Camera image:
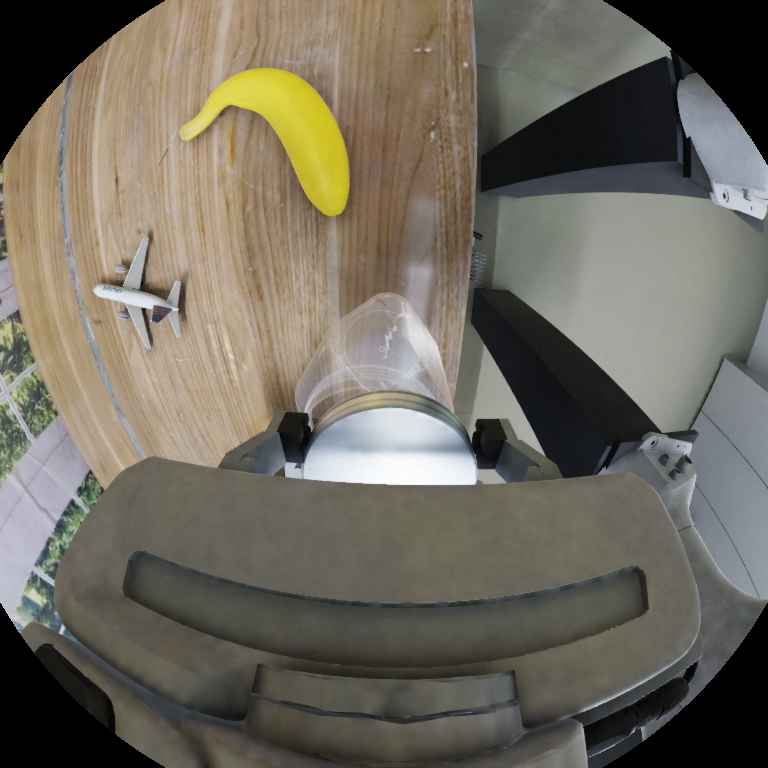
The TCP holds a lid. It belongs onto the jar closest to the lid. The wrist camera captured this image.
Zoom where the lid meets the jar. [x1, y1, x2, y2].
[280, 270, 580, 570]
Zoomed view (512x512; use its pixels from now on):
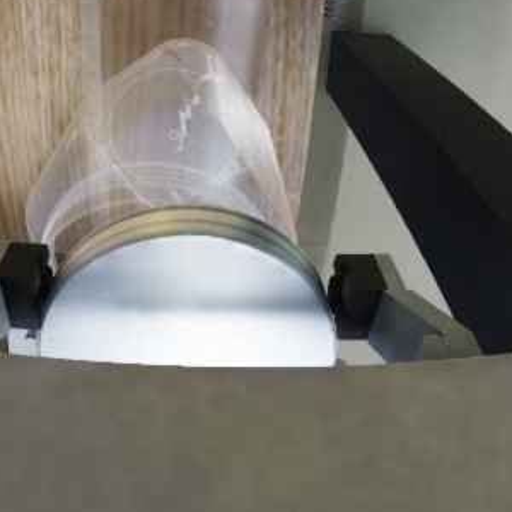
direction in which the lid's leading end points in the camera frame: [0.02, -0.36, 0.93]
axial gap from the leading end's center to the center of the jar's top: 13 mm
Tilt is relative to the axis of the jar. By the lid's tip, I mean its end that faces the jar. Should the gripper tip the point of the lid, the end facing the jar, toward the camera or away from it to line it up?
Toward the camera
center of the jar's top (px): [152, 302]
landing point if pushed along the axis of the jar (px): [188, 304]
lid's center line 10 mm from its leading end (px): [186, 356]
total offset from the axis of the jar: 11 mm
